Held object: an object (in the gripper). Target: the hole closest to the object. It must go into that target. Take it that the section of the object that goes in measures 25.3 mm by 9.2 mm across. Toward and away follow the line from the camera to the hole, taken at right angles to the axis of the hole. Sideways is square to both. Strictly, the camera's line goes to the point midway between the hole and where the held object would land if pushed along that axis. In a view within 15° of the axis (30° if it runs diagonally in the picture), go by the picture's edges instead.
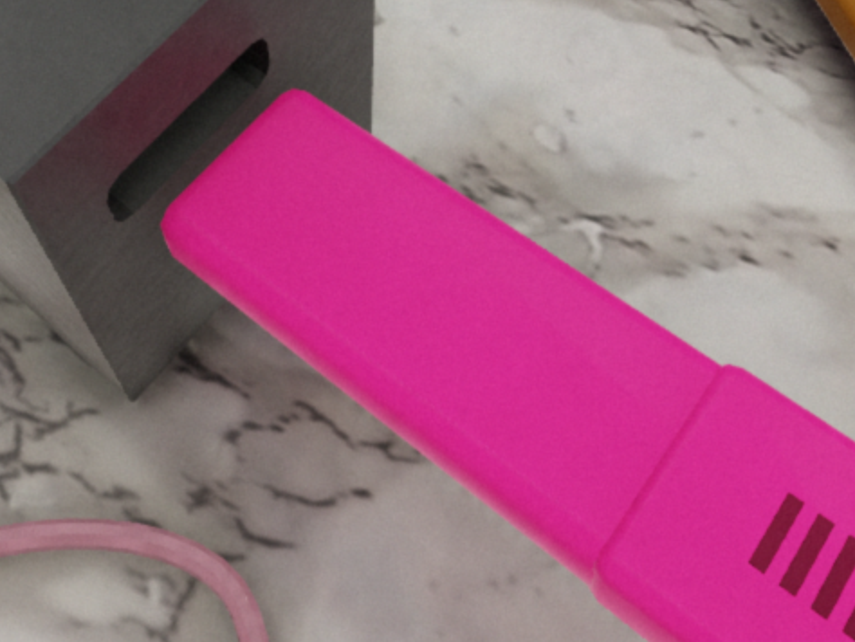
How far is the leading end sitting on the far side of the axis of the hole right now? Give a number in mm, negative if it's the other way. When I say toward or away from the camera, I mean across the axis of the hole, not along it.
6.2

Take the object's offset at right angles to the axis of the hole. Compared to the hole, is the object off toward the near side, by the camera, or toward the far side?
Toward the far side, 6.2 mm.

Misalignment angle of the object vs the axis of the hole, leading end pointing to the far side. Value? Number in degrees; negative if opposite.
6

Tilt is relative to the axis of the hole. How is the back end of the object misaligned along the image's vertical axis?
Tilted up

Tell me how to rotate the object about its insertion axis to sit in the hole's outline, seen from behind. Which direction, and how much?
Counterclockwise, 4 degrees

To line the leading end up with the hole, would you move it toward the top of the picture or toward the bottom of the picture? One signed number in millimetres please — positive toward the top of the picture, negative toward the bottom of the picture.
0.5

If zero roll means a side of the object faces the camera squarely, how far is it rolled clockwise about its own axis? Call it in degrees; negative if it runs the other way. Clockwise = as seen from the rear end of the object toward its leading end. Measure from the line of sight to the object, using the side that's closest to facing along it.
21
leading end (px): (227, 161)
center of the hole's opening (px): (192, 129)
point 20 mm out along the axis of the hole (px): (321, 230)
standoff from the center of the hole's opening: 3.6 mm
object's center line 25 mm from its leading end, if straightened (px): (387, 288)
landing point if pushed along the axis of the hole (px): (205, 144)
